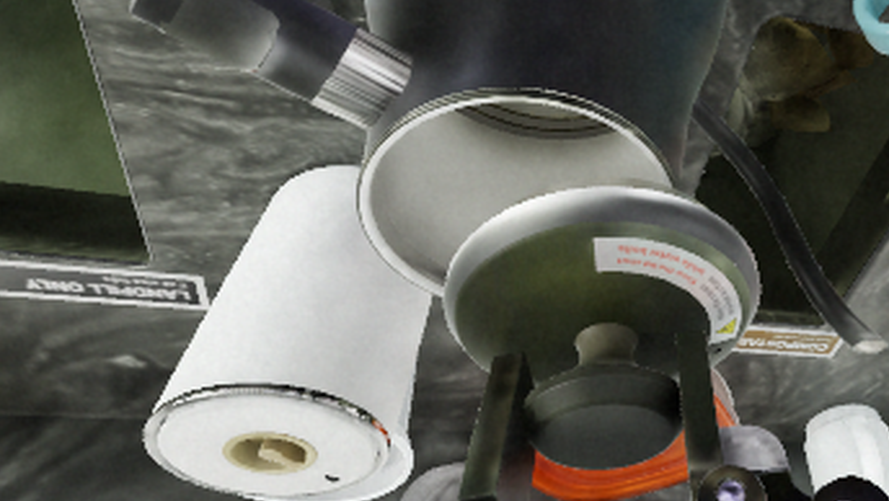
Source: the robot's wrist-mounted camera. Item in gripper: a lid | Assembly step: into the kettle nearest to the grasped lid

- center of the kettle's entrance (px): (524, 219)
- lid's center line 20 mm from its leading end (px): (606, 329)
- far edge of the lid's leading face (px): (598, 339)
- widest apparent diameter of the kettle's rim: 302 px
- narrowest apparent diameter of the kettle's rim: 204 px
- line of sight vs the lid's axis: 50 degrees
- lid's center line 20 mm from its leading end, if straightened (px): (607, 329)
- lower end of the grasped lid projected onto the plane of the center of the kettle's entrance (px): (607, 259)
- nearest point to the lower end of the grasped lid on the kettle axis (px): (523, 227)
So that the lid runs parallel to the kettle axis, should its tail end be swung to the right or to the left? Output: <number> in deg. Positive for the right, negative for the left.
0
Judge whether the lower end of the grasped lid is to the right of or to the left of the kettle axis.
right
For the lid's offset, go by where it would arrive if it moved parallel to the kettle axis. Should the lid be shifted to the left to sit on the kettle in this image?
Yes
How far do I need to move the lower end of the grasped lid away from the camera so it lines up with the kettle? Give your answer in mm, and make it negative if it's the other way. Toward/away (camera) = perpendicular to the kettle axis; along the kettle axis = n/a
-14.7
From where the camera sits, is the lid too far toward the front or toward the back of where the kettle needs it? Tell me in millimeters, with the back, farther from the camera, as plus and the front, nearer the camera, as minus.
+14.7 mm
